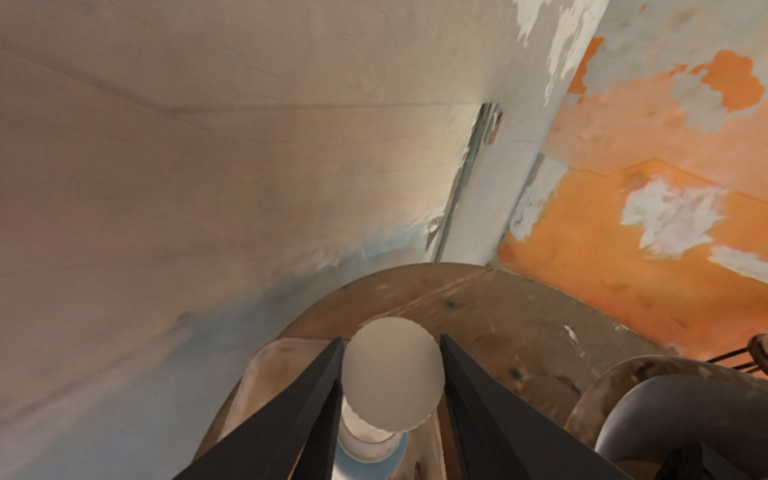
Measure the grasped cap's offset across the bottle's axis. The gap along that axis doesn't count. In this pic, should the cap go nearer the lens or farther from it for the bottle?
Nearer

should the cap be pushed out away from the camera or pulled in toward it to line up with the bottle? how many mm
pulled in toward the camera, 1 mm

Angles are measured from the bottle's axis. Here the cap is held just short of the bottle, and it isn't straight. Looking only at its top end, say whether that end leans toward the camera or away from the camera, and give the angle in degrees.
Toward the camera, 15°

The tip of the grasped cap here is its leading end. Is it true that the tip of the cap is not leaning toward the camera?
Yes

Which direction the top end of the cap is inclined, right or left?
It is inclined to the left.

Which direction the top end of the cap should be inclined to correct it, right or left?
It should be inclined to the right.

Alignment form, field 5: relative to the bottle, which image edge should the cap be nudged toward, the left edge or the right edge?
Left edge

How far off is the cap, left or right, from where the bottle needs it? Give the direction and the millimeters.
6 mm right
